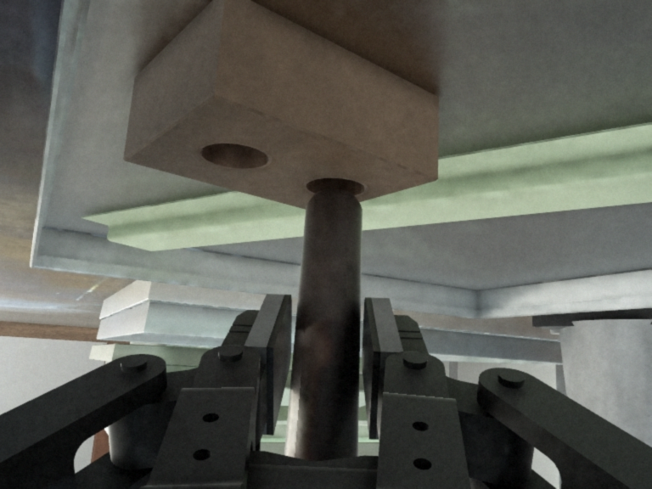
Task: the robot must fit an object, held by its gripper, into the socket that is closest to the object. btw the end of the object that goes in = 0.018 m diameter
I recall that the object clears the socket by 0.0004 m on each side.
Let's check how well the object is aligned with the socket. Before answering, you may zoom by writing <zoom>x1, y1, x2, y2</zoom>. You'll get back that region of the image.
<zoom>160, 160, 480, 480</zoom>
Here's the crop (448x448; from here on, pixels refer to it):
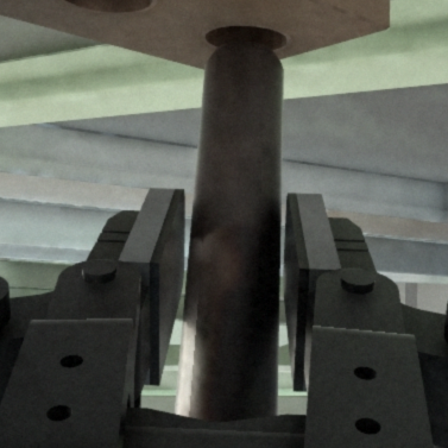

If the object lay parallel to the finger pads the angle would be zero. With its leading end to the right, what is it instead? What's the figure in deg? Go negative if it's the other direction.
+1

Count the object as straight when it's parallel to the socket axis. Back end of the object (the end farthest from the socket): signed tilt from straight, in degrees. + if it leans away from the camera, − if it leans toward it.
-15°

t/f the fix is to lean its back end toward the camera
false

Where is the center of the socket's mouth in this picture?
x=246, y=39

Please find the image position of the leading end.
x=244, y=58

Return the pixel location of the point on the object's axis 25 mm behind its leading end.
x=239, y=158

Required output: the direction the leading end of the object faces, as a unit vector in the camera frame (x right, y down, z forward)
[0.05, -0.89, 0.46]

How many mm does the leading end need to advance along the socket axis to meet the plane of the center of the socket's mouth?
4.6 mm

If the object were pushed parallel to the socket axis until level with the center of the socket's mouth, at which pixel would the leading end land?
x=245, y=39

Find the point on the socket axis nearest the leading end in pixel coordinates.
x=245, y=58
